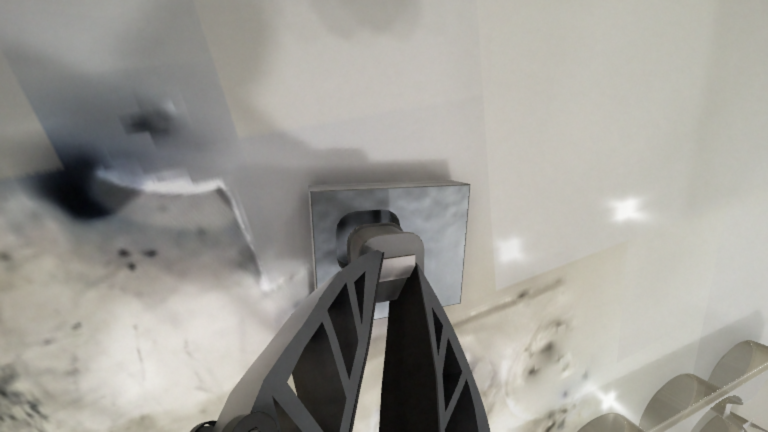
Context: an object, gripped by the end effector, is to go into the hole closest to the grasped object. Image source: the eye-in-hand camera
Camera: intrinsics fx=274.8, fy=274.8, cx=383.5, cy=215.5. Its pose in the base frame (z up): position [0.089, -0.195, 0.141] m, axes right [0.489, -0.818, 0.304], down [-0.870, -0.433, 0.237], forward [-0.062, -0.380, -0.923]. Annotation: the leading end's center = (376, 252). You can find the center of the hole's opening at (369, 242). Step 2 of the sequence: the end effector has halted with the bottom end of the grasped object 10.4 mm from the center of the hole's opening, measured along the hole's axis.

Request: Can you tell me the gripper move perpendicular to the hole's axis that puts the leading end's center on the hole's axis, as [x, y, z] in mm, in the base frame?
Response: [0.9, 1.3, 0.0]

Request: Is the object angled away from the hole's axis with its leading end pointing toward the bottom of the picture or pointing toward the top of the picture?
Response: Down

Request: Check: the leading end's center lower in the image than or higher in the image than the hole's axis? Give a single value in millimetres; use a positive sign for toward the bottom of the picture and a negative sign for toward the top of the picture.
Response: 1.4

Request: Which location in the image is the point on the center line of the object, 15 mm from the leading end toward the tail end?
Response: (388, 263)

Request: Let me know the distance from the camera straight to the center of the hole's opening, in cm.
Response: 13.3 cm

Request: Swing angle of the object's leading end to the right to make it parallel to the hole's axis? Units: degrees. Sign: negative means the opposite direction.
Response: 2

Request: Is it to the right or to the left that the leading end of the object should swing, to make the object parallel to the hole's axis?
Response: Right

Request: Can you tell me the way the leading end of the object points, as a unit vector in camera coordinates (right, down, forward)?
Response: [-0.34, -0.17, 0.93]

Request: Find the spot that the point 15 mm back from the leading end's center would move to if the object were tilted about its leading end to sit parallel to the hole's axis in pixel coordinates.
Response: (387, 266)

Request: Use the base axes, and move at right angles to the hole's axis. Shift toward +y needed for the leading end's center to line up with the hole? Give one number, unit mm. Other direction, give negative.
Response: 1.3

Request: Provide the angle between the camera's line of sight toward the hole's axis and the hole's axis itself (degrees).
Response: 24

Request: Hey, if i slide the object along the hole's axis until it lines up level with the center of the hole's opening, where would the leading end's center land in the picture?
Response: (370, 244)

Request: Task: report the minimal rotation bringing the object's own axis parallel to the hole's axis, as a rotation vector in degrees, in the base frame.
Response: [0, -4, 0]
